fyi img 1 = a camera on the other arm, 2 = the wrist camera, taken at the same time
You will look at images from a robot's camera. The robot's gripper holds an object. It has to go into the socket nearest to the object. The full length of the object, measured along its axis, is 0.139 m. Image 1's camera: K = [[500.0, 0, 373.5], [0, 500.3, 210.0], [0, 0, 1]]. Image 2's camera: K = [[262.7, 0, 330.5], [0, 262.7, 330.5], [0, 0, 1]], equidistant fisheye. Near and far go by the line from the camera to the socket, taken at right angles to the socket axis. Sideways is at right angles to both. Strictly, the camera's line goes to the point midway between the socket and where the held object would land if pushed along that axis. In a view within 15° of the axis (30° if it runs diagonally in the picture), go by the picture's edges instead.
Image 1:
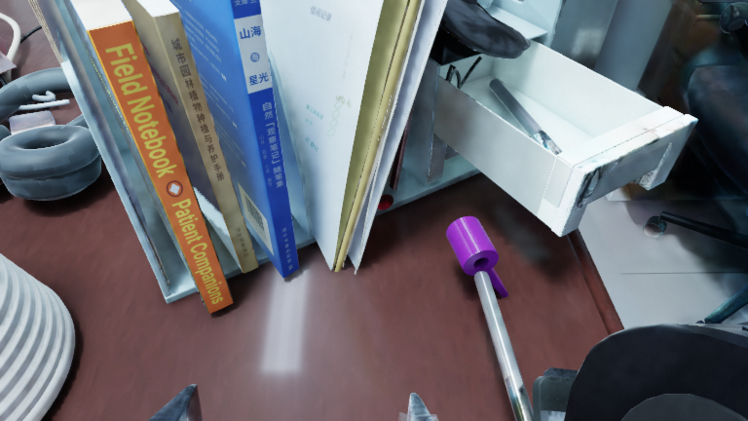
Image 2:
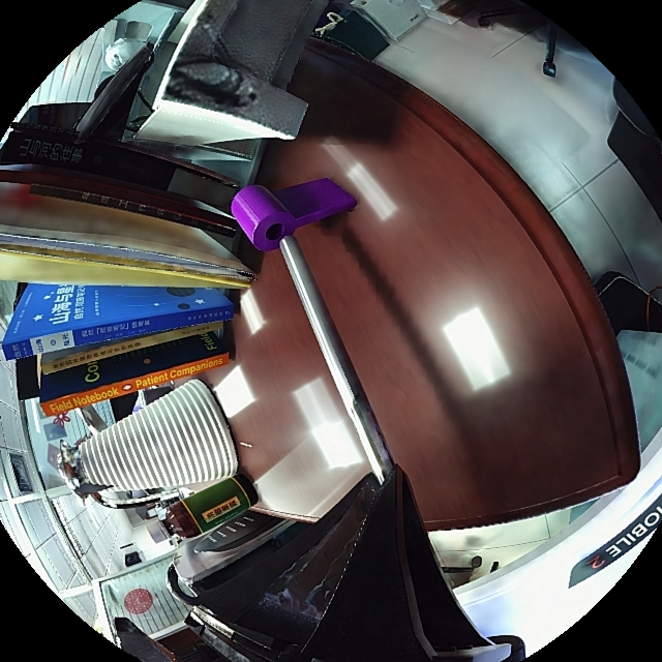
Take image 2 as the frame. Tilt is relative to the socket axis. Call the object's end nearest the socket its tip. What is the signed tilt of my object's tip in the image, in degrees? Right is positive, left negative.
13°

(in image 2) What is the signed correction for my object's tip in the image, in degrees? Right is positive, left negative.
-13°

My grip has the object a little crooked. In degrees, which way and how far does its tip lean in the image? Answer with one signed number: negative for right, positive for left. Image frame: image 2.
-13°

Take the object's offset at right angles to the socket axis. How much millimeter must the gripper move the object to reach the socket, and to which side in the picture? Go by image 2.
2.4 mm to the left

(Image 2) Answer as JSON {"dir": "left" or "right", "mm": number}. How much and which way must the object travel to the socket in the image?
{"dir": "left", "mm": 2.4}

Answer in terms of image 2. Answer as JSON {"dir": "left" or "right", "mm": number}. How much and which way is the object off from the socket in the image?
{"dir": "right", "mm": 2.4}

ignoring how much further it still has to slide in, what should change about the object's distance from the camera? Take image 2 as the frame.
make it closer

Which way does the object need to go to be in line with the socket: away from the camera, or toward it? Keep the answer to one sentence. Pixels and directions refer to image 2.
It needs to go toward the camera.
